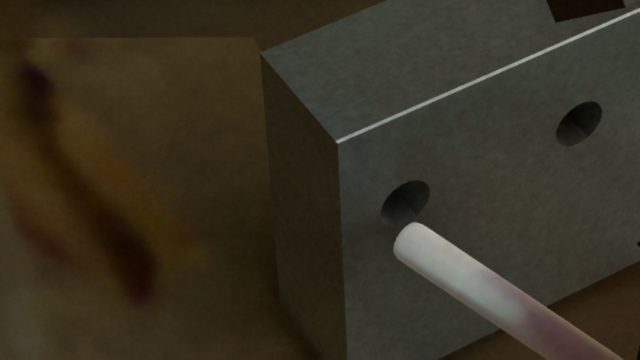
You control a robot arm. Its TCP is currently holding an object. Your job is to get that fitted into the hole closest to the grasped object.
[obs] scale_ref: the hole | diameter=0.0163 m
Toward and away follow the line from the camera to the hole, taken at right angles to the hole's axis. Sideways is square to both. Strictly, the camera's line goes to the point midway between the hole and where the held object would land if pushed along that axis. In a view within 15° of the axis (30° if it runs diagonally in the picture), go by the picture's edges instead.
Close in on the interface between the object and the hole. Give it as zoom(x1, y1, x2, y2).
zoom(270, 100, 530, 360)
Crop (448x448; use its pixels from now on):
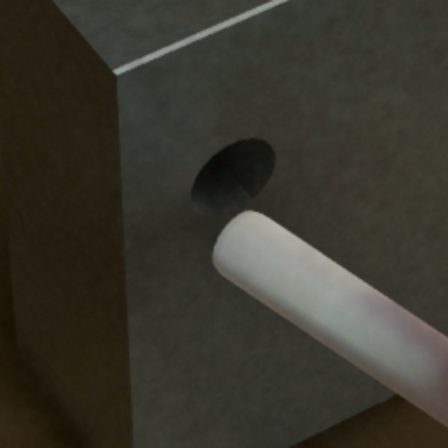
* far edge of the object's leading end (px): [244, 252]
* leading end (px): [232, 238]

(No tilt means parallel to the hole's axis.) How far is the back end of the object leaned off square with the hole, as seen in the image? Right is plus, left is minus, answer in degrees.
14°

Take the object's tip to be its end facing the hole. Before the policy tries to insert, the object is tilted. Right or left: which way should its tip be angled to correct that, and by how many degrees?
Right, 14 degrees
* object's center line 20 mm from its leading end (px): [323, 299]
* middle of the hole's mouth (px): [233, 177]
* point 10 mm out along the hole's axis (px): [265, 215]
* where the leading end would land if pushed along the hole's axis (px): [199, 198]
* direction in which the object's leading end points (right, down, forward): [-0.70, -0.47, 0.54]
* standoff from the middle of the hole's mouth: 10.4 mm
